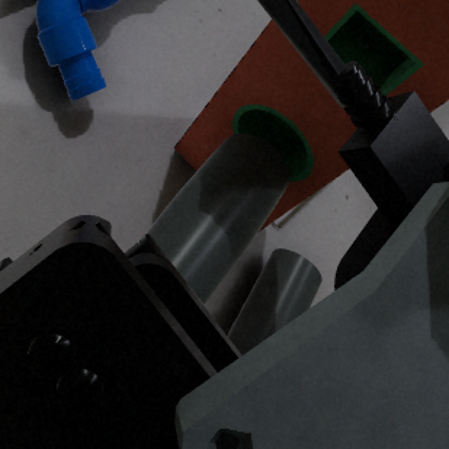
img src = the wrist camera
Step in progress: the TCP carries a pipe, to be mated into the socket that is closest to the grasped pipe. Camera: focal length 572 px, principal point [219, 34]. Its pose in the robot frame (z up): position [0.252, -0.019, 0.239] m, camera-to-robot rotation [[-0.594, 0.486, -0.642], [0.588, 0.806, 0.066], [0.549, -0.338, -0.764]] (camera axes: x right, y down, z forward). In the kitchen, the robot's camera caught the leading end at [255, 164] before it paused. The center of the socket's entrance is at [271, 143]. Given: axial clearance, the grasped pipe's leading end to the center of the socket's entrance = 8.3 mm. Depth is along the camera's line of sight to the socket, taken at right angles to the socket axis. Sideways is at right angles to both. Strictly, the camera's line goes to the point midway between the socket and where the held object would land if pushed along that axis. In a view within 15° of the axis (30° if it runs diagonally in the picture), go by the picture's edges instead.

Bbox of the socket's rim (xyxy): [237, 109, 307, 176]
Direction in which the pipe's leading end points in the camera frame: [0.52, -0.46, 0.72]
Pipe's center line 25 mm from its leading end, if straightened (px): [217, 207]
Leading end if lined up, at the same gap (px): [259, 156]
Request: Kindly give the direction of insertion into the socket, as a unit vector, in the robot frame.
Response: [-1.00, 0.00, 0.00]
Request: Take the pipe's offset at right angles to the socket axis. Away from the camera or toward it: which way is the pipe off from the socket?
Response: away
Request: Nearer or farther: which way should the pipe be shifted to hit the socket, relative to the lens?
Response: Nearer
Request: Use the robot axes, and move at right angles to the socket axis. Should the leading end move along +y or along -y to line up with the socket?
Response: -y
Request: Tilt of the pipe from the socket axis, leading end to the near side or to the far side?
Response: Far side
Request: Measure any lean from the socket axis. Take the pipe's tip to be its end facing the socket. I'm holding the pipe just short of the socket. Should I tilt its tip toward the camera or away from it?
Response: Toward the camera.
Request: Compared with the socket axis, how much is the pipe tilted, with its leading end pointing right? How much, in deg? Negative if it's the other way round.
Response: -3
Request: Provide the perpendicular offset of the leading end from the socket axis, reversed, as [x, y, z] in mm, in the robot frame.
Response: [0.0, -2.5, 5.3]
